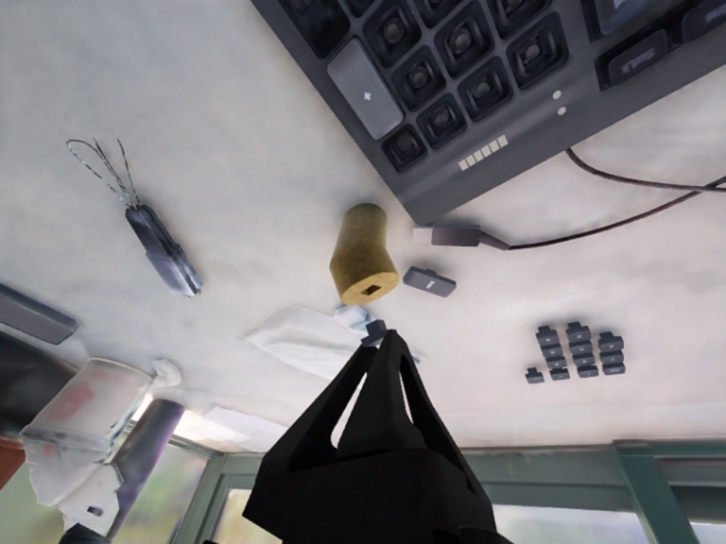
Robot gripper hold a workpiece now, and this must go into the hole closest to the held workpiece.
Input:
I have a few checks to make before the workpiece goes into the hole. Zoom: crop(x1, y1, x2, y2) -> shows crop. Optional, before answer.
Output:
crop(300, 260, 400, 360)
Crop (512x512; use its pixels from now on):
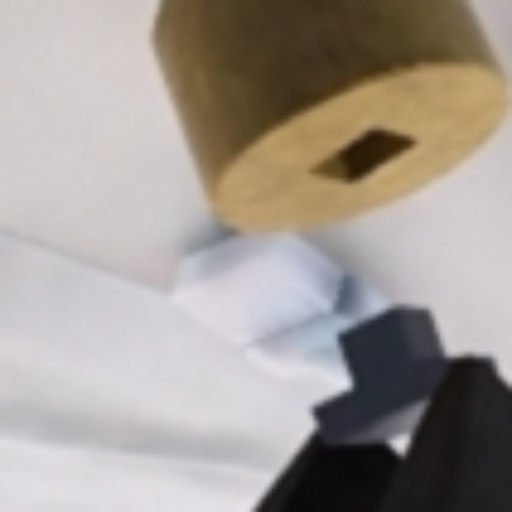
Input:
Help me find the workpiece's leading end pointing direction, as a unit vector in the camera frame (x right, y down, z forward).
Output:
[-0.31, -0.87, 0.38]
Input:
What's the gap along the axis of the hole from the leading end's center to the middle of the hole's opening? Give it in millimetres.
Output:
13 mm
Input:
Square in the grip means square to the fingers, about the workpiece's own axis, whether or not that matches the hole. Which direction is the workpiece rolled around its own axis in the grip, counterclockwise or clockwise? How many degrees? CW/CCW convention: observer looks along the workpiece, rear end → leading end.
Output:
Hard to tell from this view: somewhere between 27.0° clockwise and 3.0° counterclockwise. I'd look again from closer, or from another side.
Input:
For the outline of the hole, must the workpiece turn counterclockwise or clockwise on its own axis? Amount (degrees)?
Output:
Unclear from this view: somewhere between 17.0° clockwise and 13.0° counterclockwise. I'd look again from closer, or from another side.
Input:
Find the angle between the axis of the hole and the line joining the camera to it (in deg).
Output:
68.3
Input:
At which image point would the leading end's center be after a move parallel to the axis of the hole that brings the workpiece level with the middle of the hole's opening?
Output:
[341, 218]
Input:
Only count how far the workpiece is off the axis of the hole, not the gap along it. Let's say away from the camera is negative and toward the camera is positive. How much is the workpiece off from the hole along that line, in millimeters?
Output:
-15 mm
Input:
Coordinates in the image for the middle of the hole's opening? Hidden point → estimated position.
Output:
[364, 156]
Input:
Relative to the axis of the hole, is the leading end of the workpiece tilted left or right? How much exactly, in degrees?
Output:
3.1° right
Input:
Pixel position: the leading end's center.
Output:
[383, 321]
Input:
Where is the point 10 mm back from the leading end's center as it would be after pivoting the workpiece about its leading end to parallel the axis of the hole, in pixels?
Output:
[416, 404]
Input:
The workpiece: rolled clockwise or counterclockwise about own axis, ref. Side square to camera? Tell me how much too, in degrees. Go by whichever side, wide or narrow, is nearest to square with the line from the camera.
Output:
Hard to tell from this view: somewhere between 3.0° counterclockwise and 33.0° counterclockwise. A closer look or another angle would help.
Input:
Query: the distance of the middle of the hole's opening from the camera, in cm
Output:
14.9 cm
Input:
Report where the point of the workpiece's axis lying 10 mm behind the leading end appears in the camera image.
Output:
[412, 406]
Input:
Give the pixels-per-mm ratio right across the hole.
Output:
9.3
